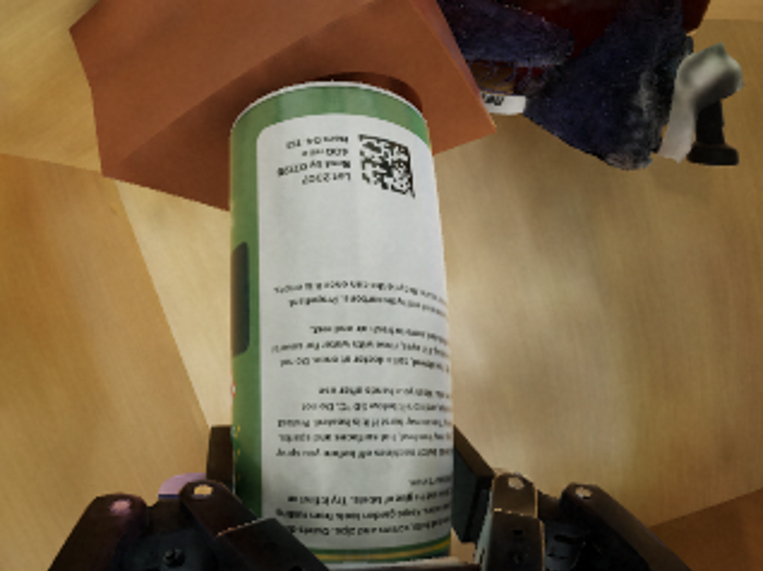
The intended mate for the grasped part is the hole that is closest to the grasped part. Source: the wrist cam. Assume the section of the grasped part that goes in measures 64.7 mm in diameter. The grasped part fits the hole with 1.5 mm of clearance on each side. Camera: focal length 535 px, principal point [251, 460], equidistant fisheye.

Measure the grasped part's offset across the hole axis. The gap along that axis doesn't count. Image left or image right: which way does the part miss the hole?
Image left

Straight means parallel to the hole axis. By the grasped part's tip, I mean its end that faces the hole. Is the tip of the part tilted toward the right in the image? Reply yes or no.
yes

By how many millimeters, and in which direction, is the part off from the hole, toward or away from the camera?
14 mm toward the camera

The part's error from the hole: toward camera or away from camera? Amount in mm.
Toward camera, 14 mm.
